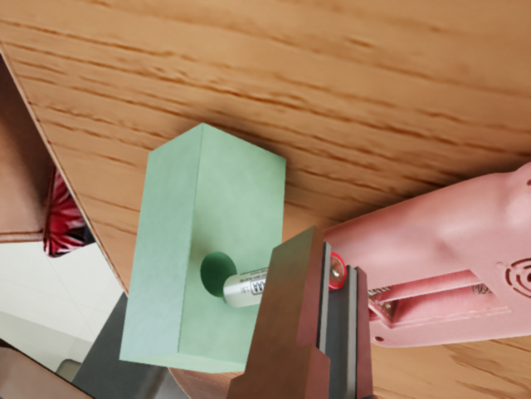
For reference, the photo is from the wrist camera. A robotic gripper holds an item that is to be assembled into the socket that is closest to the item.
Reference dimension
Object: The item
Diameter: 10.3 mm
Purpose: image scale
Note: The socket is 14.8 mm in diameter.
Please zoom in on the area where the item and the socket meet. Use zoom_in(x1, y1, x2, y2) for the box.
zoom_in(180, 220, 320, 360)
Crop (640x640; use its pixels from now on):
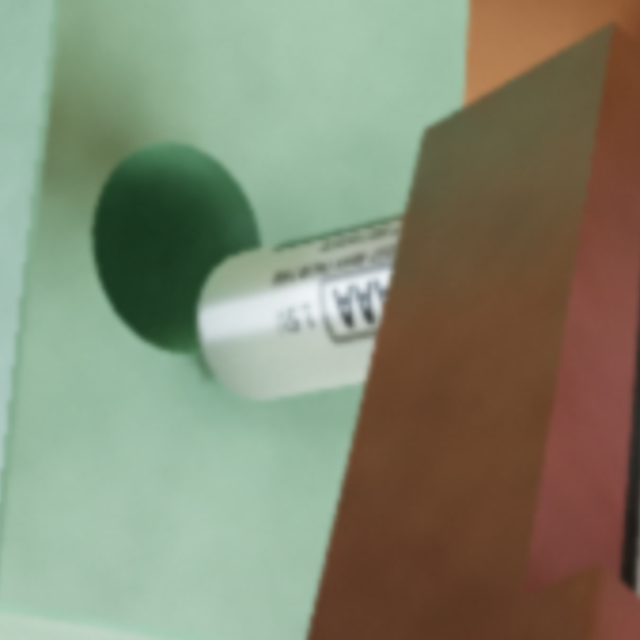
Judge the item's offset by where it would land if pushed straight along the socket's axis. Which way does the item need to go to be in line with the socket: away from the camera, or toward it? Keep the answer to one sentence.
It needs to go toward the camera.
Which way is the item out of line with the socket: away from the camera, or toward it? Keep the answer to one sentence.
It is out of line away from the camera.
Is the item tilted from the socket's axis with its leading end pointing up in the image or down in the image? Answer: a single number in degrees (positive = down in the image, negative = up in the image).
0
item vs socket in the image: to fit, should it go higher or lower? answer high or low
high
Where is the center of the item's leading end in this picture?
(251, 326)
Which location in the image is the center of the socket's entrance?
(179, 247)
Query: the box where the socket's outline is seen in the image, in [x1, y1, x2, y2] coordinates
[92, 142, 261, 353]
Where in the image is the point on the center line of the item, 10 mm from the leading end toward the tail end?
(343, 306)
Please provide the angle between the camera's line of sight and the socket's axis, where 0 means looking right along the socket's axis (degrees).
38
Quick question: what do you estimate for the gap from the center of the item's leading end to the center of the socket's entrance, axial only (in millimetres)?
1.3
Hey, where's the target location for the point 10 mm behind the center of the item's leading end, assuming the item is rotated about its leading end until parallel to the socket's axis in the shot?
(342, 307)
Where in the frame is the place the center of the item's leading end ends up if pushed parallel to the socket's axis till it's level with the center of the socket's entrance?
(239, 329)
